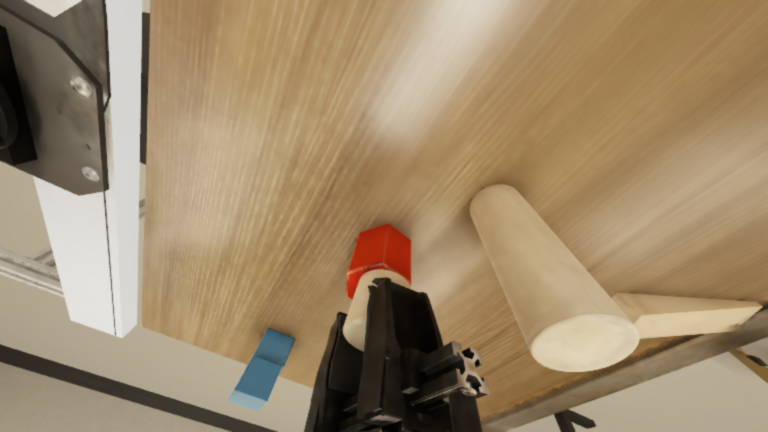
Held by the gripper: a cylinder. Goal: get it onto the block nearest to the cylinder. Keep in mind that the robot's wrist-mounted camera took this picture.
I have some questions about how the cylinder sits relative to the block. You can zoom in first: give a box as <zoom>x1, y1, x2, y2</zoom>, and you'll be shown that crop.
<zoom>320, 210, 460, 350</zoom>
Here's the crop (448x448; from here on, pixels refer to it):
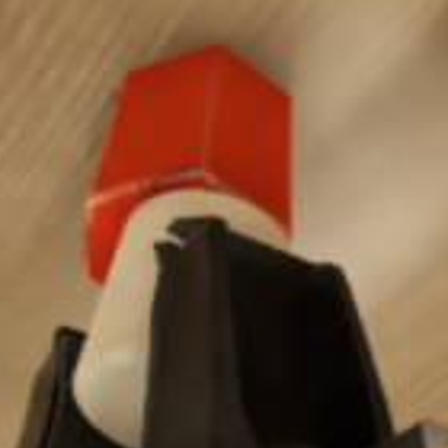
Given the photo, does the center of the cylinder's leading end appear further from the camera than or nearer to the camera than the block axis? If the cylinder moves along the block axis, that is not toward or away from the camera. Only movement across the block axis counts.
Nearer
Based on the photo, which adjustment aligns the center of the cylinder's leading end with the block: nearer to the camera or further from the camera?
Further
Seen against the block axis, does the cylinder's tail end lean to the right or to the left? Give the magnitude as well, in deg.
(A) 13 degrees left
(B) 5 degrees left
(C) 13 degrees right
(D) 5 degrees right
B
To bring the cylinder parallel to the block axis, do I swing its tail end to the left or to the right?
Right
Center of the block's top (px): (183, 255)
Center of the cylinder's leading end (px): (207, 249)
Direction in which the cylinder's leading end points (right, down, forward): [0.18, -0.54, 0.82]
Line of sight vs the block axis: 49 degrees
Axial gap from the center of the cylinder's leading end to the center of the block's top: 5.8 mm
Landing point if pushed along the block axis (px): (210, 224)
